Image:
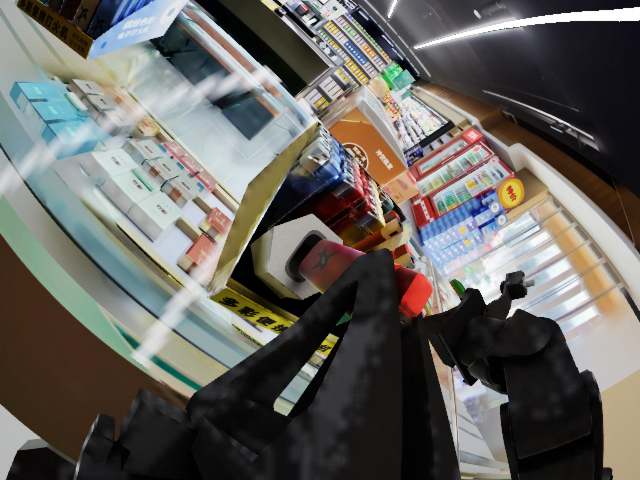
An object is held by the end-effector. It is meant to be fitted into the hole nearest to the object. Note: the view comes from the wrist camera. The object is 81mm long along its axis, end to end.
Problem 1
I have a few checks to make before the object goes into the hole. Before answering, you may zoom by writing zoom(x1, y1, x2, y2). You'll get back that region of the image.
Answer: zoom(260, 220, 360, 320)
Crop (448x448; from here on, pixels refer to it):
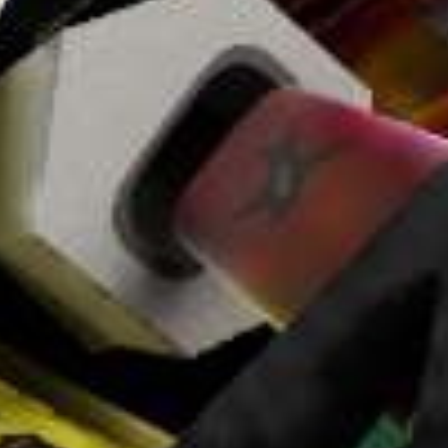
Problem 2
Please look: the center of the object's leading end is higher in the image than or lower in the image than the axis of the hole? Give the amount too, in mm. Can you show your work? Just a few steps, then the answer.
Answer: Leading end at (245, 169), hole at (213, 160)
Gap along the axis ≈ 5.9 mm
Pushed straight in, it lands at (227, 173)
Its miss has a component of 15.5 px down in the image
Scale that way ≈ 8.11 px/mm
Offset = 15.5 / 8.11 = 1.9 mm
So: 1.9 mm lower
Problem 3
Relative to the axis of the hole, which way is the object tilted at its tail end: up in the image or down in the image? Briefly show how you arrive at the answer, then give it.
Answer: Leading end at (245, 169)
30 mm back along its center line: (347, 229)
If it were straight, that would be at (363, 146)
The difference has a component of 78.0 px down in the image
At about 10.28 px/mm, that's 78.0 / 10.28 = 7.6 mm
Its tail end leans asin(7.6 / 30) = 15° that way, so its leading end points up in the image
So: Down
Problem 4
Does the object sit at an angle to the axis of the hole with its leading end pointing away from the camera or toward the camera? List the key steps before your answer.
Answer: Leading end at (245, 169)
30 mm back along its center line: (347, 229)
If it were straight, that would be at (363, 146)
The difference has a component of 27.2 px toward the camera
At about 9.13 px/mm, that's 27.2 / 9.13 = 3.0 mm
Its tail end leans asin(3.0 / 30) = 6° that way, so its leading end points away from the camera
So: Away
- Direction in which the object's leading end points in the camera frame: [-0.35, -0.14, 0.93]
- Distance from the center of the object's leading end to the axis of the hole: 2.4 mm
